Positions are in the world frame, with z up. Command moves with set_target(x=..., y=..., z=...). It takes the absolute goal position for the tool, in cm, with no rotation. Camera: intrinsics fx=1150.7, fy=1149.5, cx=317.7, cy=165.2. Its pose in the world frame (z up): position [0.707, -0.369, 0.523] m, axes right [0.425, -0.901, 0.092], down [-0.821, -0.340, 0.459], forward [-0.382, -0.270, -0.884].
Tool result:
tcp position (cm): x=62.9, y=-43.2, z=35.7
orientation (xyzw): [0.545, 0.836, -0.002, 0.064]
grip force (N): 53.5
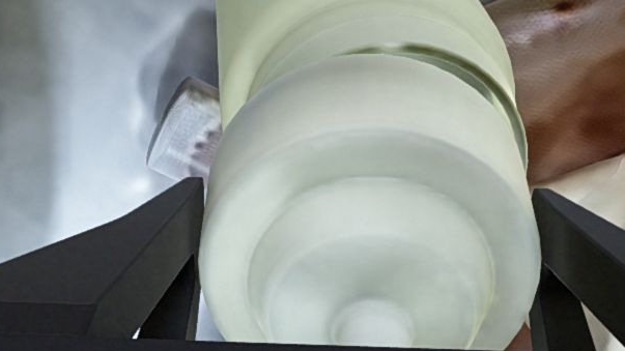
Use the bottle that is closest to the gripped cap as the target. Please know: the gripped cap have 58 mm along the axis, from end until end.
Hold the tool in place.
set_target(x=62.9, y=-43.2, z=35.7)

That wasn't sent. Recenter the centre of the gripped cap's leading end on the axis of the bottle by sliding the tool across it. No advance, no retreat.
set_target(x=63.2, y=-43.6, z=35.7)
